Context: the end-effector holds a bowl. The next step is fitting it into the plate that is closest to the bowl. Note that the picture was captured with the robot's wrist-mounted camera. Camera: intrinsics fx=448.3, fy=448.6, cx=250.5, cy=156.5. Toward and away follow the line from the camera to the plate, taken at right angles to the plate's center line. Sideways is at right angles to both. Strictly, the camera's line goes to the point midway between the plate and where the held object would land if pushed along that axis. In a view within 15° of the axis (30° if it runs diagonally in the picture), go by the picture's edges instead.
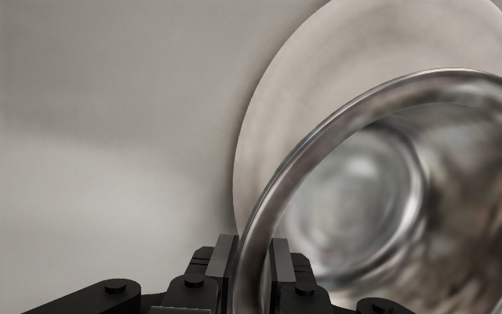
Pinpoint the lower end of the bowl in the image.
(346, 204)
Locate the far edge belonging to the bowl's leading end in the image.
(405, 229)
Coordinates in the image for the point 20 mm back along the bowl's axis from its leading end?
(372, 226)
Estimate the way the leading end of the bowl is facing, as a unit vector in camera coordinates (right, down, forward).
[-0.33, -0.34, 0.88]
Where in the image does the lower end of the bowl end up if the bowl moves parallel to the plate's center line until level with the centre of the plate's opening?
(333, 197)
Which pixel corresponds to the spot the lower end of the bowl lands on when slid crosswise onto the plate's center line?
(424, 173)
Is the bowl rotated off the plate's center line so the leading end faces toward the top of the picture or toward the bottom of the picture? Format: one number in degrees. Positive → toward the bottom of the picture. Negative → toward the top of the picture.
-6
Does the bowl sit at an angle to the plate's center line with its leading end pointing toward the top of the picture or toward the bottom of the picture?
up
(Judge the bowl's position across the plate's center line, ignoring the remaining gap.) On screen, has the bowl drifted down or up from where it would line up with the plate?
Down
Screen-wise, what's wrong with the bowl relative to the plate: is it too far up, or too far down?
It's too far down on the screen.
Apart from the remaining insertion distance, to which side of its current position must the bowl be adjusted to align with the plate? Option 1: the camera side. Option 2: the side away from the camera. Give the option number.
2
